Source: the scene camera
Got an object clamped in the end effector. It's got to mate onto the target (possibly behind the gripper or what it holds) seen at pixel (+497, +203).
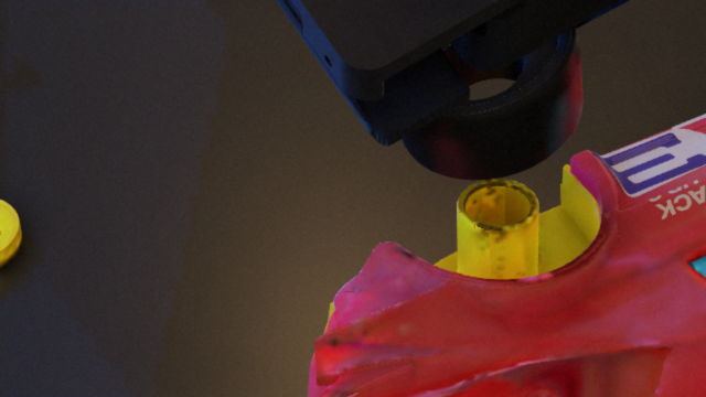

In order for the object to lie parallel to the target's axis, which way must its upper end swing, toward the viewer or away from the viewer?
Away

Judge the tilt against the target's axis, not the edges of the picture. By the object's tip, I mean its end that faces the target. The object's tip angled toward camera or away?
away

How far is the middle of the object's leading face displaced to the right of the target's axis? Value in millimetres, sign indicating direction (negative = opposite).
-1.7

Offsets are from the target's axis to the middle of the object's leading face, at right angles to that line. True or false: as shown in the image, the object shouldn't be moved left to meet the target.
True

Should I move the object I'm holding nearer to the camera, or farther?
I should move it nearer.

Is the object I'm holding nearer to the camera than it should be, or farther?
It's farther than it should be.
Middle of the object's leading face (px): (491, 111)
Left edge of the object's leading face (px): (399, 123)
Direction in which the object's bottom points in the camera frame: [0.23, 0.66, 0.72]
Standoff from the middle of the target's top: 26.2 mm
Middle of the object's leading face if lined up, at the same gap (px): (498, 119)
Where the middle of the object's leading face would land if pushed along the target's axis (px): (491, 196)
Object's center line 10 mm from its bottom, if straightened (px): (490, 78)
